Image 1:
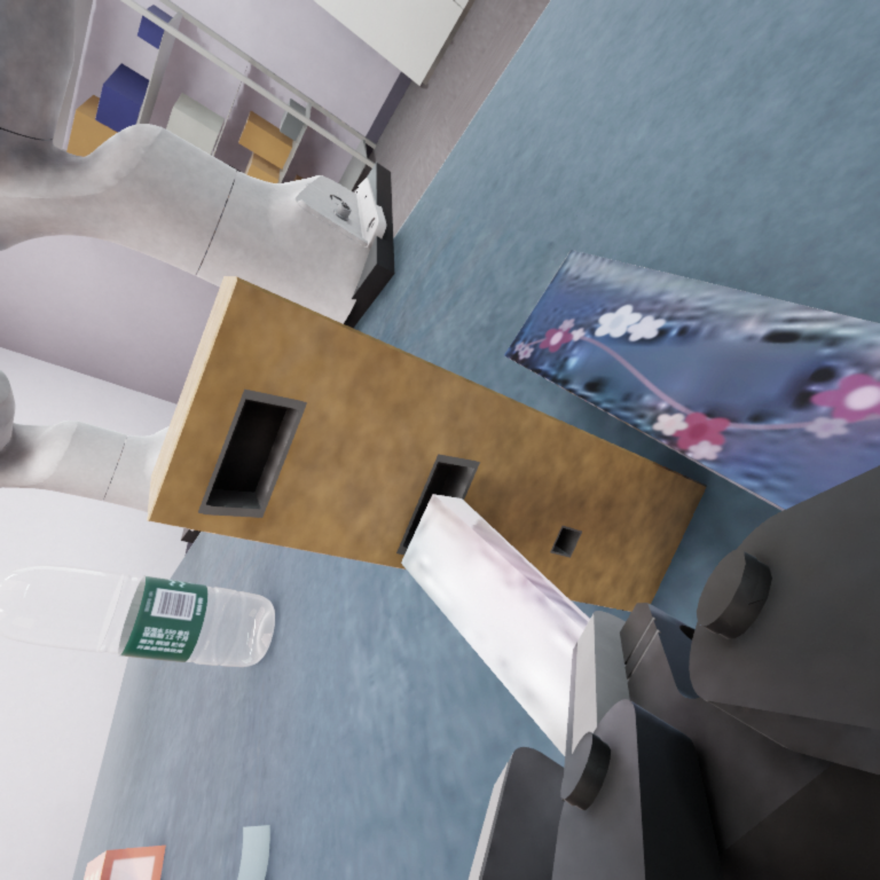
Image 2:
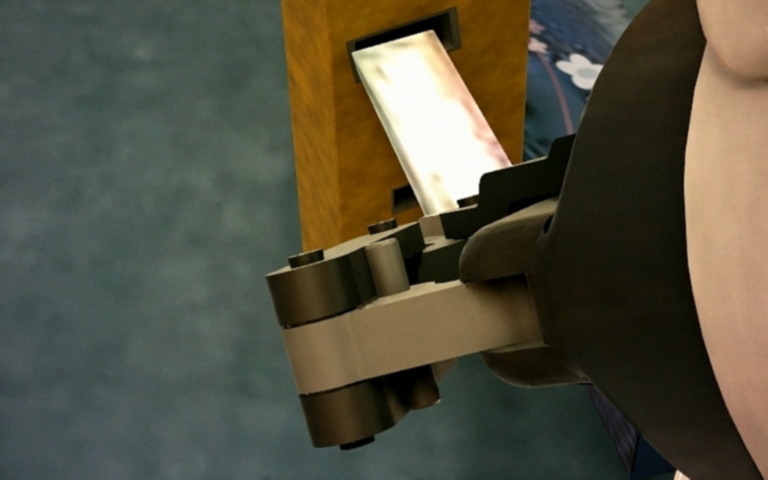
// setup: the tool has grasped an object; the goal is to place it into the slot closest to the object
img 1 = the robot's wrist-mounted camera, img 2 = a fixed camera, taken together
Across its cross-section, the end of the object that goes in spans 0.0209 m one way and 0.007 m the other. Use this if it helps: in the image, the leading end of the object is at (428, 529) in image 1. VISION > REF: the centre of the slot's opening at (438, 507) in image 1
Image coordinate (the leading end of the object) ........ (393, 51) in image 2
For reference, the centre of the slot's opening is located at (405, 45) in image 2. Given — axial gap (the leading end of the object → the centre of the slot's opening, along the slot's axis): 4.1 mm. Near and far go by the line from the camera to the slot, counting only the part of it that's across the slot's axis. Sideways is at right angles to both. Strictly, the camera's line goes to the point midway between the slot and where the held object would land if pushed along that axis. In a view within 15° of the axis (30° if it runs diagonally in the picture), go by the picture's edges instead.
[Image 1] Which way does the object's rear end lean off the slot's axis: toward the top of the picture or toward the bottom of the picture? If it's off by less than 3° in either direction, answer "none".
none
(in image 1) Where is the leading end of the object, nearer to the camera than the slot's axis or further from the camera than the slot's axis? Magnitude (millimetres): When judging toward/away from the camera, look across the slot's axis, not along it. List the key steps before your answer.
Image 1: leading end at (428, 529), slot at (438, 507)
Image 2: leading end at (393, 51), slot at (405, 45)
Let g be the gap along the axis, d the offset away from image 1's camera, and s the offset downward in image 1
s ≈ 5.9 mm
In image 1 it looks 1.5 mm out along the axis: 0.58 g + 0.81 d - 0.03 s = 1.5
In image 2 it looks -2.9 mm across the axis (right is positive): -0.79 d - 0.62 s = -2.9
Solving: g = 4.2 mm, d = -1.0 mm
Final answer: Nearer, 1.0 mm
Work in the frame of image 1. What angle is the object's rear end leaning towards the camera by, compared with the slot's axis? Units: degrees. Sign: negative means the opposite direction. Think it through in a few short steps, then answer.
Leading end at (428, 529)
50 mm back along its center line: (566, 676)
If it were straight, that would be at (554, 653)
The difference has a component of 26.8 px further from the camera
At about 3.62 px/mm, that's 26.8 / 3.62 = 7.4 mm
Its rear end leans asin(7.4 / 50) = 9° that way, so its leading end points nearer to the camera
Final answer: -9
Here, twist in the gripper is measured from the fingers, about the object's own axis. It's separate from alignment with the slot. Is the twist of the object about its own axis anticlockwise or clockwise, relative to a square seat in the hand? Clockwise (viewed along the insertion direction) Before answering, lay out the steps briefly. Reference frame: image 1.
Across its leading end, its midline runs from (411, 563) to (444, 494)
Square in the fingers, that would run from (411, 562) to (445, 494)
So it's rolled about 2° anticlockwise
Final answer: Anticlockwise
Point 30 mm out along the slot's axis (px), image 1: (502, 562)
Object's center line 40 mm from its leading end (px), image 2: (462, 180)
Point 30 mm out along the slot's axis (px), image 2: (467, 123)
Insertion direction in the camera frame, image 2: [-0.44, -0.64, 0.63]
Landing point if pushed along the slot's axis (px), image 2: (385, 40)
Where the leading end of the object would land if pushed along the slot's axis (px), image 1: (421, 522)
